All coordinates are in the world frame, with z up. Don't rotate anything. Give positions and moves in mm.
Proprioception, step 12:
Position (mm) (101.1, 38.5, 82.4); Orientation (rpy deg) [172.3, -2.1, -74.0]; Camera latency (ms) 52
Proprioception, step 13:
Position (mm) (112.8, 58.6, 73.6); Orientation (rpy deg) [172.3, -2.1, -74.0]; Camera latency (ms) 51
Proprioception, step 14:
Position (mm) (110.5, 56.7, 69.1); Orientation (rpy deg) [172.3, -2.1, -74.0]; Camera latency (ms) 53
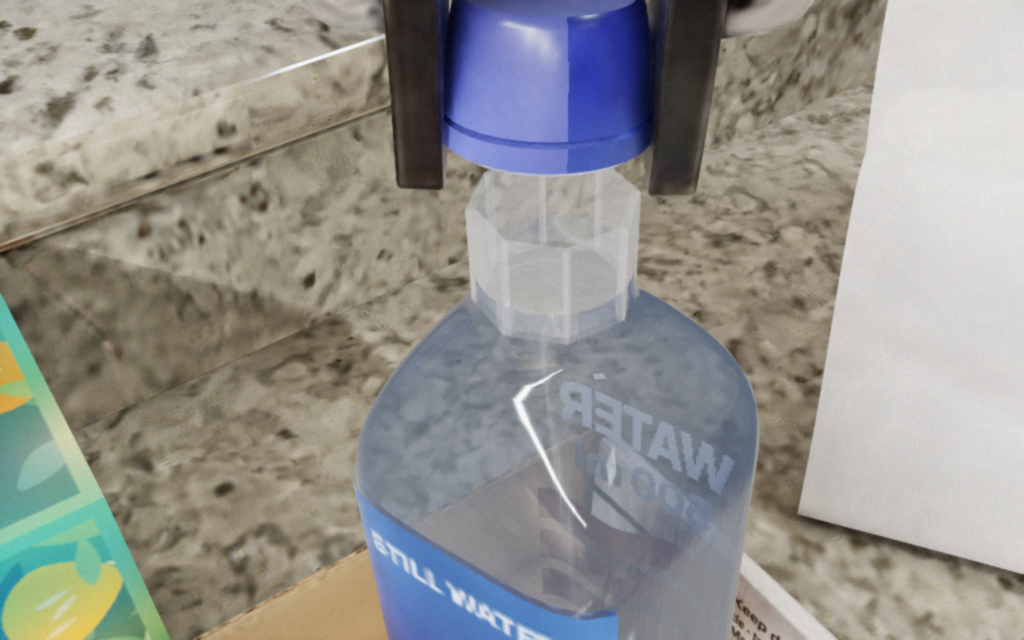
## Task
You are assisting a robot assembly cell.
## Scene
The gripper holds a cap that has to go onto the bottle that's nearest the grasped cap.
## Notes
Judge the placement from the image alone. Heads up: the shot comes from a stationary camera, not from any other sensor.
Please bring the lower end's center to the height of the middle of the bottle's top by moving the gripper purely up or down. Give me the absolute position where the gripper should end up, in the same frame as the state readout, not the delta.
(110.5, 56.7, 62.6)
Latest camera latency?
53 ms
